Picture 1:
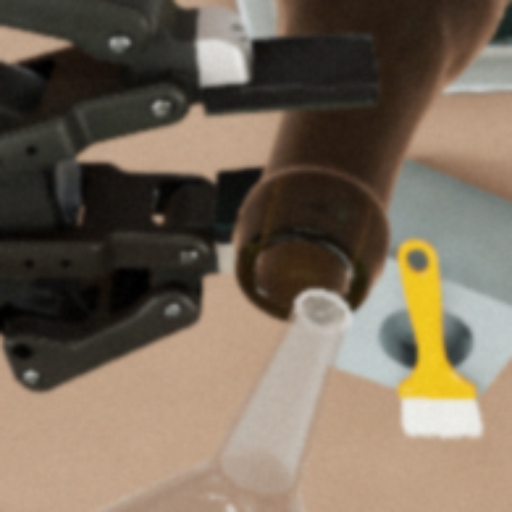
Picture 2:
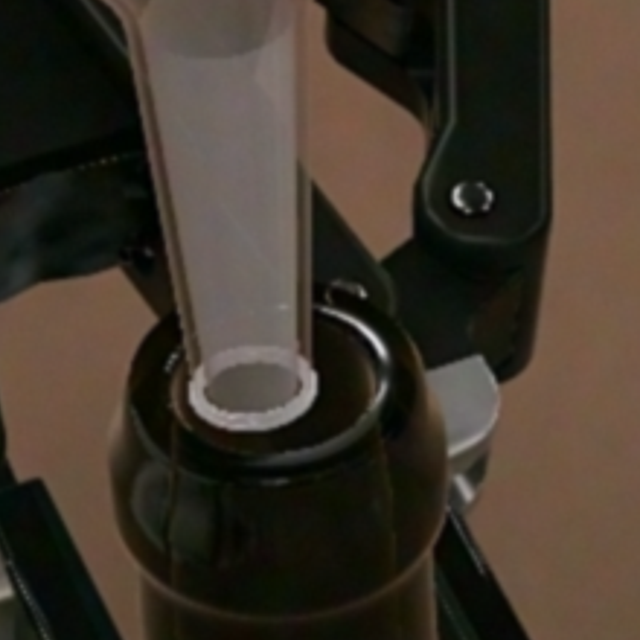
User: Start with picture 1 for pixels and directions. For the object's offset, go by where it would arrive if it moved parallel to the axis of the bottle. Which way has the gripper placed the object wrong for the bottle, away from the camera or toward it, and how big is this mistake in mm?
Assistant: Away from the camera, 3 mm.
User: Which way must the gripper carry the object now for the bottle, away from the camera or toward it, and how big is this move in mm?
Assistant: Toward the camera, 3 mm.
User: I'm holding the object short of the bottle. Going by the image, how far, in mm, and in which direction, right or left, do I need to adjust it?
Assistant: 6 mm, left
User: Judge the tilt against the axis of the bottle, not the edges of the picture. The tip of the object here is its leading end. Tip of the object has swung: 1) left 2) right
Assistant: 2
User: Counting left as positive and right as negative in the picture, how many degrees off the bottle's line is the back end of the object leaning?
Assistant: 7.5°
